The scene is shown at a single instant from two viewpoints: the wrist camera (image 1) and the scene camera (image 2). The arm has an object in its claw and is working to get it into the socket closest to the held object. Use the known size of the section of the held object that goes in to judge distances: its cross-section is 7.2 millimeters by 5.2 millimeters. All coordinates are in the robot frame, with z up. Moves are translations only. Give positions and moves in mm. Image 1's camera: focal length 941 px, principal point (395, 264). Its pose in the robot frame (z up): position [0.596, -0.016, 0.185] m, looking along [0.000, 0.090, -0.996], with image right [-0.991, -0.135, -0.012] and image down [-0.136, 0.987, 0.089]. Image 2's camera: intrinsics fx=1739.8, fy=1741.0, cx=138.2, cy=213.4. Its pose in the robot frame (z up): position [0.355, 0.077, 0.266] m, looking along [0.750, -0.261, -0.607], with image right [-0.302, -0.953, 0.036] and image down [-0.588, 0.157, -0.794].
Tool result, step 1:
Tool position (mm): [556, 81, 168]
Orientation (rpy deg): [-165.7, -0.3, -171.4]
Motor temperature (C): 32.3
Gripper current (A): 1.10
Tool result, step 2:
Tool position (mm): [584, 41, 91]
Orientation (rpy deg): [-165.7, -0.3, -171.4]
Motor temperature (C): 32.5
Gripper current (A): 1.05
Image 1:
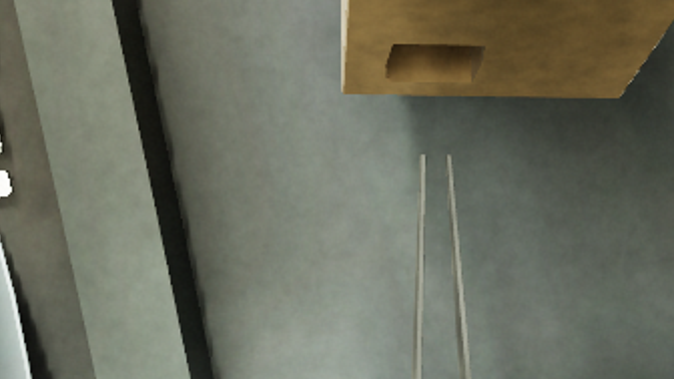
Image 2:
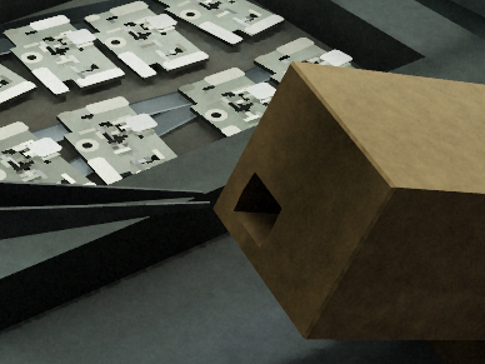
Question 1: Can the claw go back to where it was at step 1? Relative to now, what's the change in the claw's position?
[-28, 40, 77]
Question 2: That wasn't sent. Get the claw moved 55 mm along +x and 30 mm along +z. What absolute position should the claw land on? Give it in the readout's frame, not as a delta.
[639, 41, 121]
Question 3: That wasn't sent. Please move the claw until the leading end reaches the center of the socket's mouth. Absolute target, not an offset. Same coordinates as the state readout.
[586, 30, 85]
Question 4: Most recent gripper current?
1.05 A
